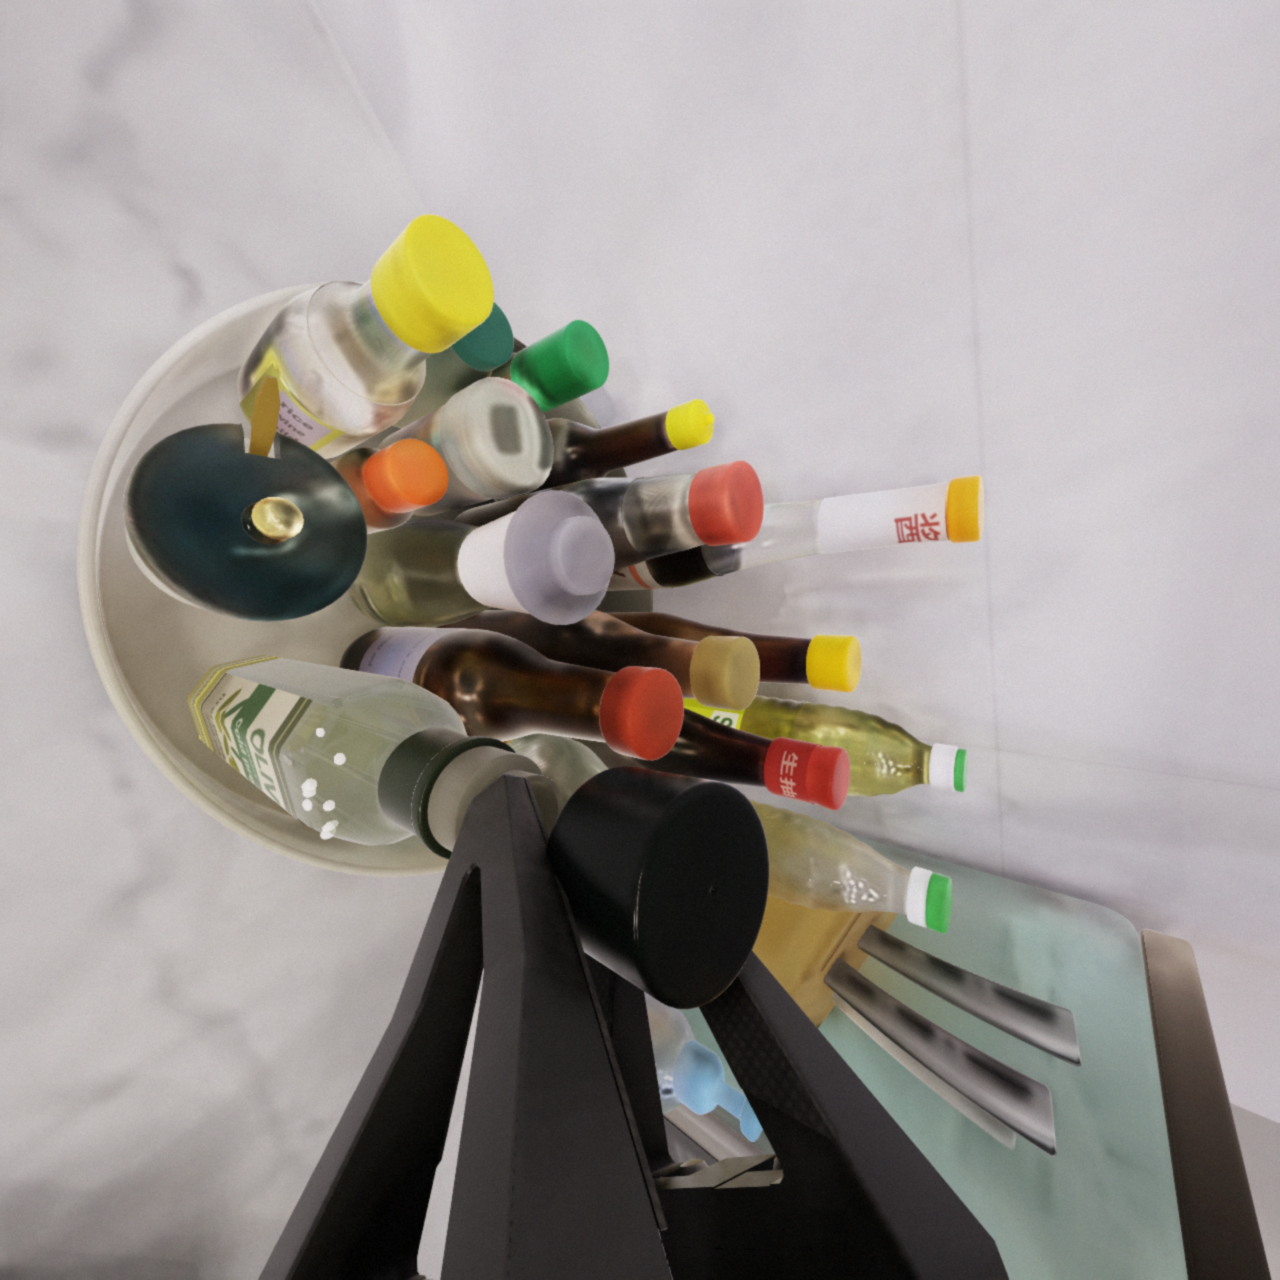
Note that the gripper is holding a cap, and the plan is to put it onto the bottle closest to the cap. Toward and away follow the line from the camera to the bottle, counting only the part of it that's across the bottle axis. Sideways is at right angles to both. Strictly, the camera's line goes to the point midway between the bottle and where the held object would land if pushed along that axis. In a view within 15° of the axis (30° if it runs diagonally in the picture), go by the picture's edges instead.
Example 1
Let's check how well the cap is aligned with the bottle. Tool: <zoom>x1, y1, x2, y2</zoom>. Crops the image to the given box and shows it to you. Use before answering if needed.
<zoom>420, 670, 770, 1020</zoom>
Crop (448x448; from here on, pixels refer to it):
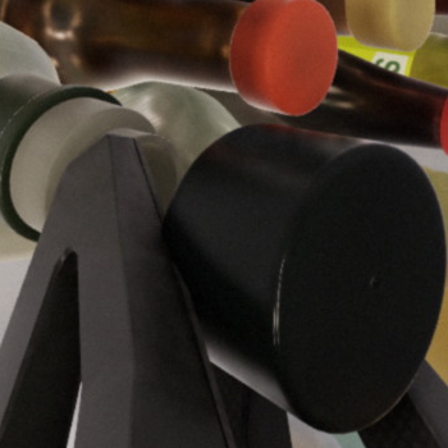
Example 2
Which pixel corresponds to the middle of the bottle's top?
(140, 192)
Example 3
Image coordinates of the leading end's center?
(250, 235)
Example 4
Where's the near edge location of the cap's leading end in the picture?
(168, 199)
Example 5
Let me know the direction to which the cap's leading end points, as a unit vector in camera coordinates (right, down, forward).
[-0.67, 0.08, 0.73]
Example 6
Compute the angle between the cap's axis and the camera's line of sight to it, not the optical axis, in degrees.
43 degrees
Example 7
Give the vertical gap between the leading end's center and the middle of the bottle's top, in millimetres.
26 mm
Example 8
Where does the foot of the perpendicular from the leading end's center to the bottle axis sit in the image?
(256, 242)
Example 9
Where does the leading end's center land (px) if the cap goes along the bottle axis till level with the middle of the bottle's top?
(135, 185)
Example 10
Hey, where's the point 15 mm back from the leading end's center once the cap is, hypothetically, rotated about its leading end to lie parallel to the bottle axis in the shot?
(339, 273)
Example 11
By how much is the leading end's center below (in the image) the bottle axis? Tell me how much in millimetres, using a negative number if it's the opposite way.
-1
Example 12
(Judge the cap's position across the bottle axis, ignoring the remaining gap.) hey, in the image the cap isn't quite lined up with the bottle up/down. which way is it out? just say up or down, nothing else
up
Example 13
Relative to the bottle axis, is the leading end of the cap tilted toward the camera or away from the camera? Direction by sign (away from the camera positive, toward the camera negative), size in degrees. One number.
9
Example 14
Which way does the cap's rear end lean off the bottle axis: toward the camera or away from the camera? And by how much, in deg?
toward, 9 degrees
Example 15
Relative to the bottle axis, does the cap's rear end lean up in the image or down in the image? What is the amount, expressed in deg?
up, 1 degree
